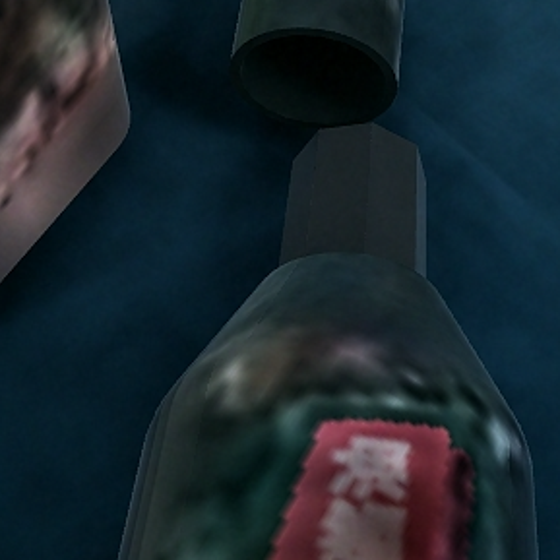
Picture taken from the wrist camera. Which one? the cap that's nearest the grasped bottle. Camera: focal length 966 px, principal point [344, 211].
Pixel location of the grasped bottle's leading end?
[359, 170]
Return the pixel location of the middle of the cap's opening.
[313, 82]
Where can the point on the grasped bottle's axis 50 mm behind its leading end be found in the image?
[338, 442]
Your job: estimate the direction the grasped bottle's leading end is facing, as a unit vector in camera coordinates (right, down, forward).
[0.07, -0.75, 0.66]
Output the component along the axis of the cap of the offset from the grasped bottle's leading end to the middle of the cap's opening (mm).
9.5 mm
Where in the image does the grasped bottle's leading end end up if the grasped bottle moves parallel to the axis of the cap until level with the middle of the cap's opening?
[364, 123]
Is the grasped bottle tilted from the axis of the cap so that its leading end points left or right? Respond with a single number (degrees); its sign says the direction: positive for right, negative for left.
-0.4
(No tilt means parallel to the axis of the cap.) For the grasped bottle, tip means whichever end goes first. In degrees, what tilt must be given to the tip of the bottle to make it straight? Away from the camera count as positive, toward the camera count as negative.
-13.4°
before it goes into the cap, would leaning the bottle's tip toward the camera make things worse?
no
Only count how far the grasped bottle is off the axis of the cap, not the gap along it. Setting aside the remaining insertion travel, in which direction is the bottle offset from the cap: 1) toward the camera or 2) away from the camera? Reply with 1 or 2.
2
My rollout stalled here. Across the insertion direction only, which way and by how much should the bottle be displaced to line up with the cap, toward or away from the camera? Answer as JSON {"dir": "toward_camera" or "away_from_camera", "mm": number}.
{"dir": "toward_camera", "mm": 10.0}
